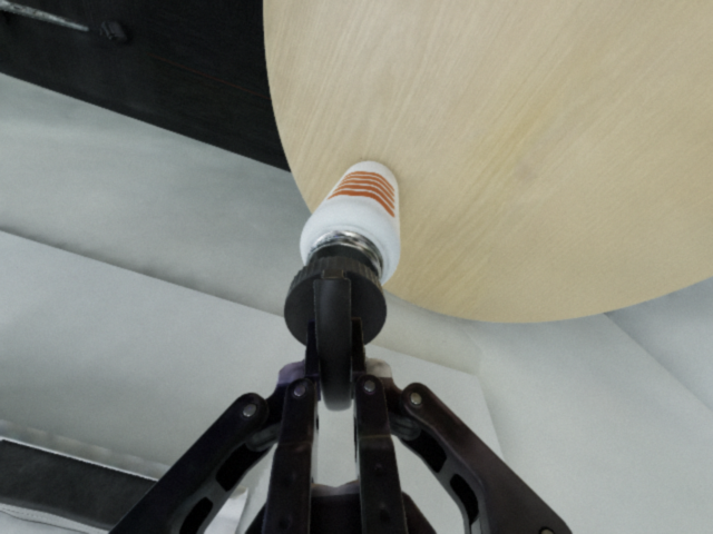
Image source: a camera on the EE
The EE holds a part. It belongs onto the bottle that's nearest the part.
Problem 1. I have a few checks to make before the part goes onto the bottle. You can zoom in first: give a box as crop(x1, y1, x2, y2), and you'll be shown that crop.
crop(180, 150, 440, 410)
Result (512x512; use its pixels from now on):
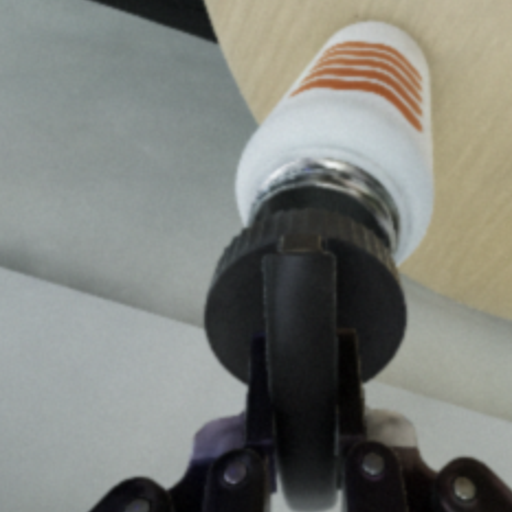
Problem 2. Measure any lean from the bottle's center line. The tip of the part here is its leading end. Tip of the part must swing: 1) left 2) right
2
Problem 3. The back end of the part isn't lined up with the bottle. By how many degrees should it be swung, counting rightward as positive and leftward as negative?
-9°
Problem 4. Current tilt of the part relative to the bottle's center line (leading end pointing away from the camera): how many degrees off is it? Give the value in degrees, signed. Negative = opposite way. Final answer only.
10
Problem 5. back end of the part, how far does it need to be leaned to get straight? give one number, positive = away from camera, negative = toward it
+10°
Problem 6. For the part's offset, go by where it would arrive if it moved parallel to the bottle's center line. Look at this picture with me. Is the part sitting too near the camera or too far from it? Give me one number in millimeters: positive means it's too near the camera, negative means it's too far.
-8.8 mm
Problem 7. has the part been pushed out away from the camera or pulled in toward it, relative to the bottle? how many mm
pushed out away from the camera, 8.8 mm
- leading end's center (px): (307, 291)
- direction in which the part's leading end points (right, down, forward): [-0.07, -0.44, 0.90]
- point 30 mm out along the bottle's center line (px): (301, 298)
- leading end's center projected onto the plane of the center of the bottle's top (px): (315, 265)
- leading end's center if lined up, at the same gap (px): (309, 273)
